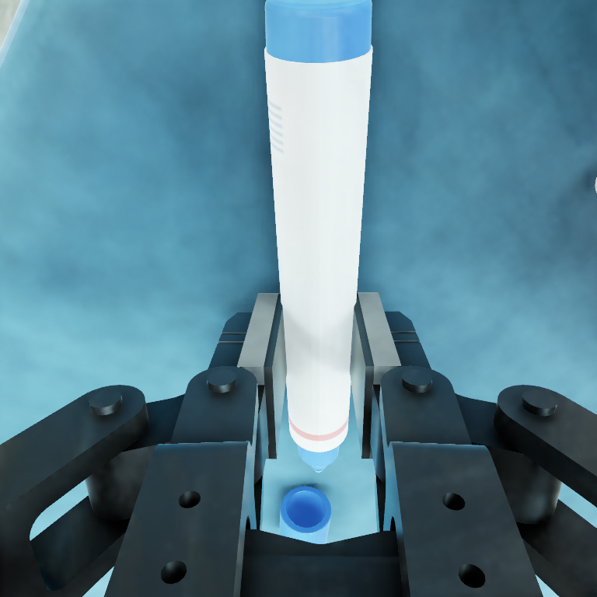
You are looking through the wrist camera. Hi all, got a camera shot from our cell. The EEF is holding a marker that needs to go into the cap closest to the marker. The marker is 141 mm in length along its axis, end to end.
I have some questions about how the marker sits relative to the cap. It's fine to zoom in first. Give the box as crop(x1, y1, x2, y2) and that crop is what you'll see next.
crop(230, 390, 390, 550)
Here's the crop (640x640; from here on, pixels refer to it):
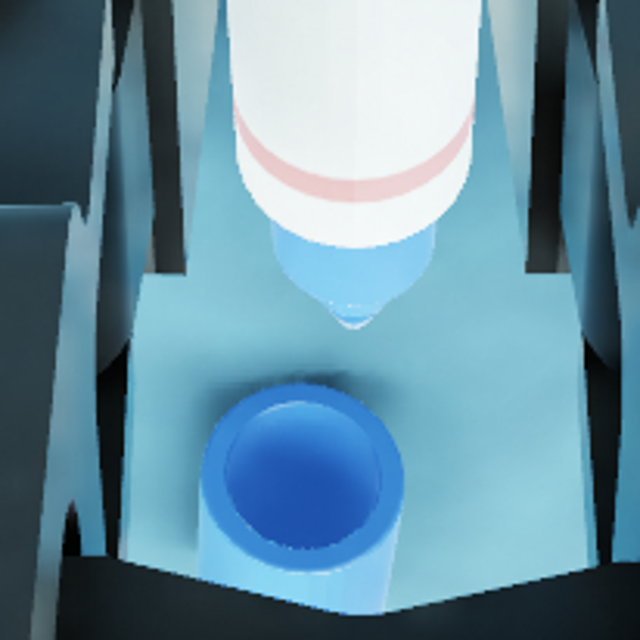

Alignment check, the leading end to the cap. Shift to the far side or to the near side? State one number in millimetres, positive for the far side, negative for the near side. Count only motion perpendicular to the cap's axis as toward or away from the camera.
0

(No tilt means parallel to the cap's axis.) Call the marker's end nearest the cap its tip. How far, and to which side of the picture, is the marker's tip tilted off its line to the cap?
4° to the right

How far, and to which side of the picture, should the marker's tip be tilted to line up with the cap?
4° to the left

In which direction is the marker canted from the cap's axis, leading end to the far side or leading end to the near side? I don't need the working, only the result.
far side

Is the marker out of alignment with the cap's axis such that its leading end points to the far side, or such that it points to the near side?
far side
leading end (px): (353,321)
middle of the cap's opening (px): (303,473)
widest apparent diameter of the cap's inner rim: 152 px
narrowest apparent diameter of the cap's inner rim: 140 px
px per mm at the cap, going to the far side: 10.1
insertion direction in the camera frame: [-0.05, 0.80, 0.60]
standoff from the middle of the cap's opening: 24 mm
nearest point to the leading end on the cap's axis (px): (319,321)
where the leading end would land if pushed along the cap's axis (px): (334,473)
